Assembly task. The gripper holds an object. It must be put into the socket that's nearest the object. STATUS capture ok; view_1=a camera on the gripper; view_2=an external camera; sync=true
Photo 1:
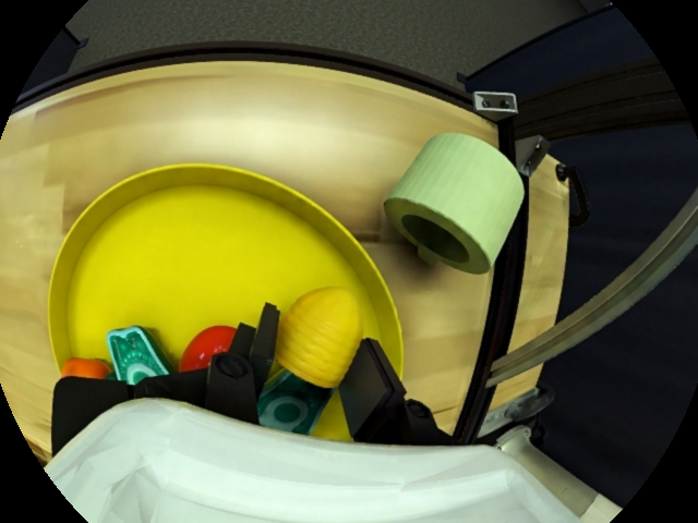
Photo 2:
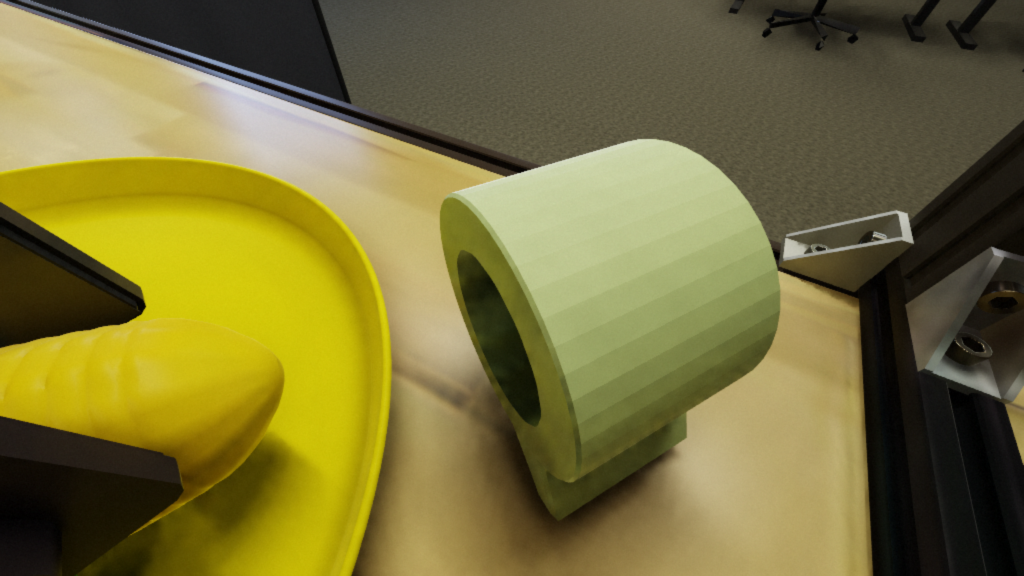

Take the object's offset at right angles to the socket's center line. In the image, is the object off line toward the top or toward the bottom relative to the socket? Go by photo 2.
Toward the top

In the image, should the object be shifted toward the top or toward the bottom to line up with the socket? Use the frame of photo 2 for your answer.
Toward the bottom

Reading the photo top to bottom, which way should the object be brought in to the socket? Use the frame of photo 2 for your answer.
Toward the bottom

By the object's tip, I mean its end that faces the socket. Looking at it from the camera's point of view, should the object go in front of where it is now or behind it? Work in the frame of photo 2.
front

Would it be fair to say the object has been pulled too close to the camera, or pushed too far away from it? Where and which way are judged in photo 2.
pushed

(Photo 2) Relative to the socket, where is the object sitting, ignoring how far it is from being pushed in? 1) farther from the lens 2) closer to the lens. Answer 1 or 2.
1

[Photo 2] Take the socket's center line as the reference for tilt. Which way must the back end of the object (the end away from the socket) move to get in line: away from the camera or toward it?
Away from the camera

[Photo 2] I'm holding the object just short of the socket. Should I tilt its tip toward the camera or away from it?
Toward the camera.

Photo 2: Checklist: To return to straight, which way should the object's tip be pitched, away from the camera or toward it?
The tip should be pitched 4° toward the camera.
